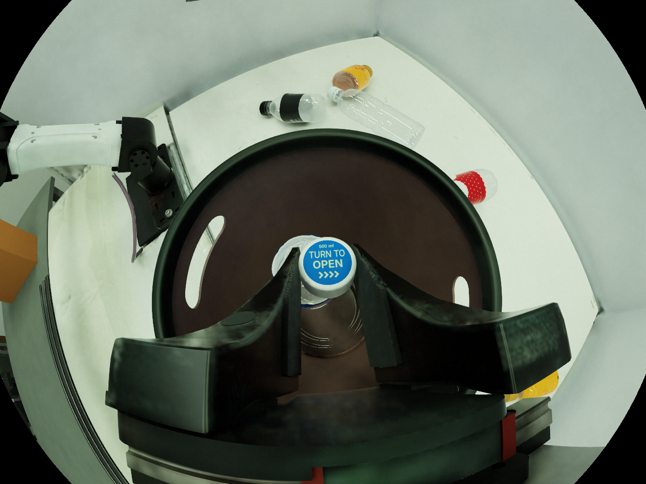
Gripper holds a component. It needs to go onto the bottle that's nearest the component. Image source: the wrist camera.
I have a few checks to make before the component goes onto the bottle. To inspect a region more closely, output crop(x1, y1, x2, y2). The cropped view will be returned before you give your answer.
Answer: crop(250, 190, 410, 350)
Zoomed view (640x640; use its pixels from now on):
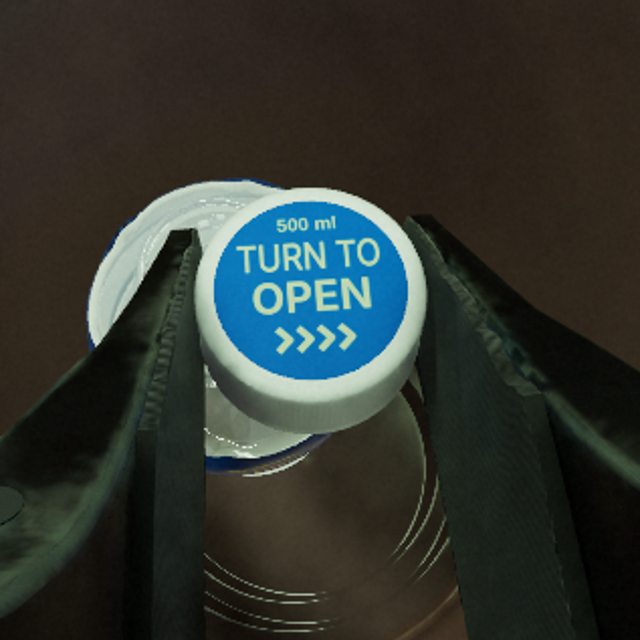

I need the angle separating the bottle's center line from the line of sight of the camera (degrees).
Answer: 14°

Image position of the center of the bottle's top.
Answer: [215, 270]

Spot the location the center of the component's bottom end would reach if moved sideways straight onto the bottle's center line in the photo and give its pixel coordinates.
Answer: [209, 248]

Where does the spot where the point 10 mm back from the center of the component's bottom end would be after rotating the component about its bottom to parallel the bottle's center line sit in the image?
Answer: [311, 315]

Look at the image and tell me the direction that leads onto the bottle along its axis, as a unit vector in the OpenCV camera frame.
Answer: [-0.01, 0.29, 0.96]

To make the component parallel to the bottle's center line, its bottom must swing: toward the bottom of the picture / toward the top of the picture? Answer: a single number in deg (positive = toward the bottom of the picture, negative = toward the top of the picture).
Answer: -11

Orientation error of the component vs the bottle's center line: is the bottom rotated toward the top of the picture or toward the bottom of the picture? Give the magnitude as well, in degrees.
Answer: down, 11°

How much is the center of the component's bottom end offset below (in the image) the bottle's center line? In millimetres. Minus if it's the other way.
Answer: 12

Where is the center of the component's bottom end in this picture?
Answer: [309, 327]

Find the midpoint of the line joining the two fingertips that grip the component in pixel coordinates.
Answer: [302, 215]

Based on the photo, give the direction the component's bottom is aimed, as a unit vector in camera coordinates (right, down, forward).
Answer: [0.01, 0.46, 0.89]

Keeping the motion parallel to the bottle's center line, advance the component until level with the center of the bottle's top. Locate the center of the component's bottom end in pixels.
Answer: [307, 343]

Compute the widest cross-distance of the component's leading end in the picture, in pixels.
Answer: 219 px

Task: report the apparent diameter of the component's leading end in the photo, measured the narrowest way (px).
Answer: 204 px

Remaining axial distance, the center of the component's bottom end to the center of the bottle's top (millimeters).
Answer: Can't tell exactly when looking along the axis: roughly 11 to 27 mm. A side view would settle it.

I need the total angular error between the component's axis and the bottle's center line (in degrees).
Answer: 11°
